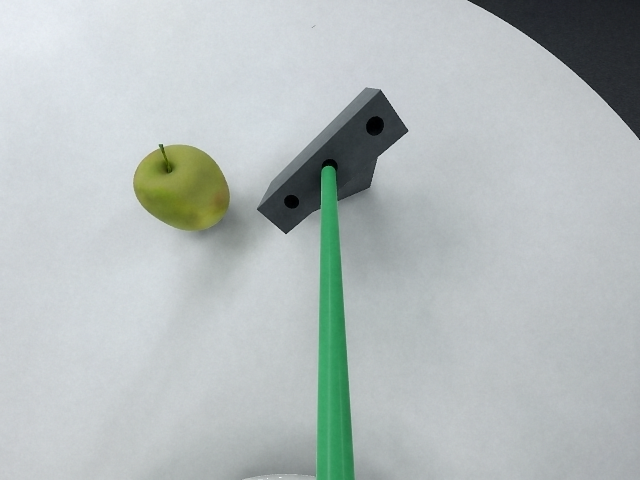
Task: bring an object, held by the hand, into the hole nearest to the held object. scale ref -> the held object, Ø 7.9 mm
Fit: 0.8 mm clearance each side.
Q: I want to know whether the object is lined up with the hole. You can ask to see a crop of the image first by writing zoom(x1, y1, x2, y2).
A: zoom(290, 130, 390, 230)
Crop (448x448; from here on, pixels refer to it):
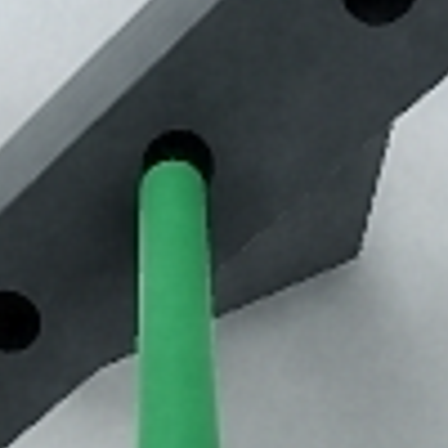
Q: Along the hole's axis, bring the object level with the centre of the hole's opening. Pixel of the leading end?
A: (171, 174)
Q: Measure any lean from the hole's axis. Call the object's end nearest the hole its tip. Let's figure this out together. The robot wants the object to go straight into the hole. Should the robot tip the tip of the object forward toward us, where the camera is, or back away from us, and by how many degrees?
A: Back away from us, 12 degrees.
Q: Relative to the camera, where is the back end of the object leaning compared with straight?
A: Away from the camera
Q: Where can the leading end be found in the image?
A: (172, 189)
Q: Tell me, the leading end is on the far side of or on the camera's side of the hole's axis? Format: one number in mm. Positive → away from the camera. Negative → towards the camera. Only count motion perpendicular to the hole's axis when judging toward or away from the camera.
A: 0.9
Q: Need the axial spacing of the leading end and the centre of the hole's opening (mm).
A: 6.5 mm
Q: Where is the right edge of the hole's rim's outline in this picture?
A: (214, 164)
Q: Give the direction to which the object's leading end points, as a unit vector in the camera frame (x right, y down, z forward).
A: [0.01, -0.70, 0.71]
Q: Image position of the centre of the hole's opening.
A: (177, 167)
